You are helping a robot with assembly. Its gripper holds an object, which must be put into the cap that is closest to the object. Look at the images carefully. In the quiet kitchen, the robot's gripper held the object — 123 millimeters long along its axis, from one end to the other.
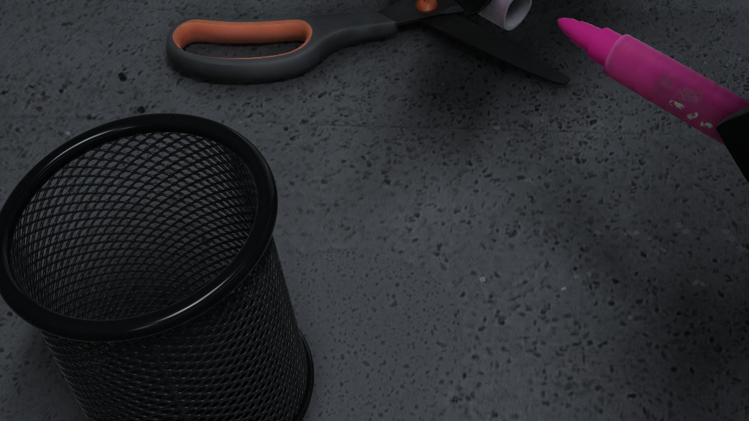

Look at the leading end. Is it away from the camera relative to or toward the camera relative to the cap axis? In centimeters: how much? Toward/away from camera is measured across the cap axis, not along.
toward, 0.37 cm

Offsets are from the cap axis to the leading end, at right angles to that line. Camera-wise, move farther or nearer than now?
Farther

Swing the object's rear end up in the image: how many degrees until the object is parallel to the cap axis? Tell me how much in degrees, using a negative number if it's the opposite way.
+1

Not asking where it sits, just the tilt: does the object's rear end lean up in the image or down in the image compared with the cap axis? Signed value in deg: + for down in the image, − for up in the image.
+1
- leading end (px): [558, 20]
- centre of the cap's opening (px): [517, 10]
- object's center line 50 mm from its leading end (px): [681, 90]
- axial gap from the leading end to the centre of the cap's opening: 1.79 cm
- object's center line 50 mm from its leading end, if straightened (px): [681, 88]
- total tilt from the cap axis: 1 deg
